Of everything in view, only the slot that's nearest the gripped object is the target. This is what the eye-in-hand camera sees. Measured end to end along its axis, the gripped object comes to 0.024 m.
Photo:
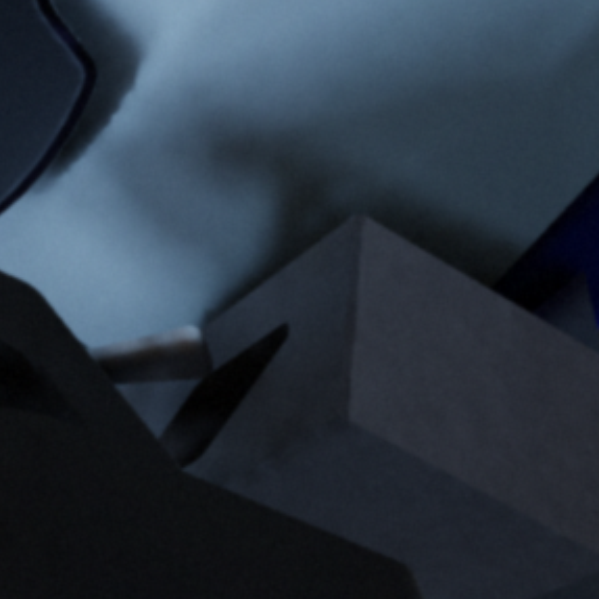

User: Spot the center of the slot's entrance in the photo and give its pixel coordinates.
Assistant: (199, 418)
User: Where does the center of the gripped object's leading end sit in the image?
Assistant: (150, 432)
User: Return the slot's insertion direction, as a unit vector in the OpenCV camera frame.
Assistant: [0.84, 0.46, 0.29]
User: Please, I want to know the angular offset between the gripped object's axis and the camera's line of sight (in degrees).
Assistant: 68 degrees
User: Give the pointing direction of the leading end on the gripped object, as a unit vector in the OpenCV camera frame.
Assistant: [0.83, 0.49, 0.26]
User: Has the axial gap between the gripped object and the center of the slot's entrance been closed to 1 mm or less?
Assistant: Yes
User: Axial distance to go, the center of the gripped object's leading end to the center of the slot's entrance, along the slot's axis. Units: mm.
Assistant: 0.7 mm
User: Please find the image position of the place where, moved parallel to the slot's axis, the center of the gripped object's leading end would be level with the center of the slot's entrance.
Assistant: (156, 435)
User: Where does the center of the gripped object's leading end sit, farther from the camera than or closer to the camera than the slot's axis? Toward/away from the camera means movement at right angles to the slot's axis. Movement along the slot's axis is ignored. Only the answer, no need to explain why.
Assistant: Farther
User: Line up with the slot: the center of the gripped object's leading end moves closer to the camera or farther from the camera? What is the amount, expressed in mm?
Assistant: Closer, 6.7 mm
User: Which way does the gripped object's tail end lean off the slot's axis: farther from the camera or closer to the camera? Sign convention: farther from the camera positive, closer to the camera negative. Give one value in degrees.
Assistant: +2
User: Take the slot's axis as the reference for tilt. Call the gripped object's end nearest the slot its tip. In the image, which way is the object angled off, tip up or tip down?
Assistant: Tip down
